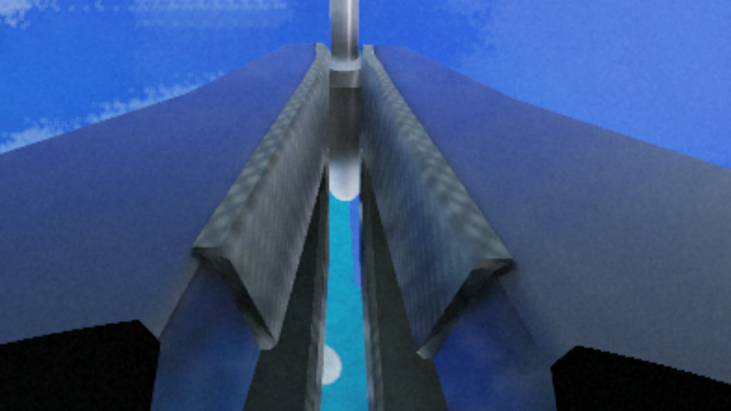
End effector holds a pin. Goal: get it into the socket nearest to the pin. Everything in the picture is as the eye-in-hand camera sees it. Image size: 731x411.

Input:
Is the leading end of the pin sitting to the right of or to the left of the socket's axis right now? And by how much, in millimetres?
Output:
left, 0.5 mm

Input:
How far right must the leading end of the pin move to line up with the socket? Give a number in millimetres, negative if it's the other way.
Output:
0.5
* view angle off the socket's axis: 39 deg
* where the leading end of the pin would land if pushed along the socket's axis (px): (310, 381)
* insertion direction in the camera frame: [-0.10, 0.88, 0.47]

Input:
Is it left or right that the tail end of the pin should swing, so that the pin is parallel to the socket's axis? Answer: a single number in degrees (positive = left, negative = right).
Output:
-9
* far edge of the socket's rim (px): (320, 345)
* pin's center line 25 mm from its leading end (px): (344, 15)
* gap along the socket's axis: 36.4 mm

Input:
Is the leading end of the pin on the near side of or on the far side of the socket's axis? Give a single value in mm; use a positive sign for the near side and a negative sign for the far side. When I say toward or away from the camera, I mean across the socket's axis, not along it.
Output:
3.5

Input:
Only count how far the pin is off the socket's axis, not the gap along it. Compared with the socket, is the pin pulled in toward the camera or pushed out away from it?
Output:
Pulled in
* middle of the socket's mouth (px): (317, 363)
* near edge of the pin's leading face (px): (343, 205)
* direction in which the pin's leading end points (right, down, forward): [0.05, 0.90, 0.44]
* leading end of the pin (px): (345, 195)
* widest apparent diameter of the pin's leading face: 33 px
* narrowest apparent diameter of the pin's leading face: 20 px
